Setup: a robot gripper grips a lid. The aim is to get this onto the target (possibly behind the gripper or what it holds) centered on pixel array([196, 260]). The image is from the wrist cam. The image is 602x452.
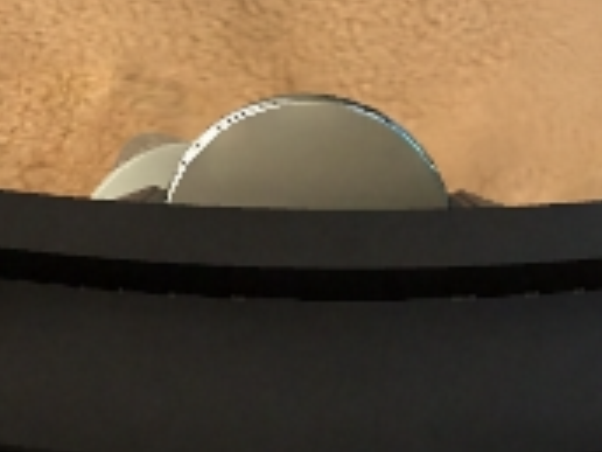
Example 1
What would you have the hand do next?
Swing the lid's back end 10 degrees toward the top of the picture, pivoting on its leading end. Shift the lid 0.0167 m to the left and 0.0044 m toward the bottom of the picture. Then guide it straight on.
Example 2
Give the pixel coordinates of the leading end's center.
(306, 233)
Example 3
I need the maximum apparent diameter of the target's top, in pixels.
252
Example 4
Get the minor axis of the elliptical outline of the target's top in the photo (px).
237
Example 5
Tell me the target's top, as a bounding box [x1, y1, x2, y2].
[71, 141, 322, 379]
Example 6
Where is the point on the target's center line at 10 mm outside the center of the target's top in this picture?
(190, 257)
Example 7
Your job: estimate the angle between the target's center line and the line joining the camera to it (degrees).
5
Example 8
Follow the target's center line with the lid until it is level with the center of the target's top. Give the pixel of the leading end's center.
(306, 235)
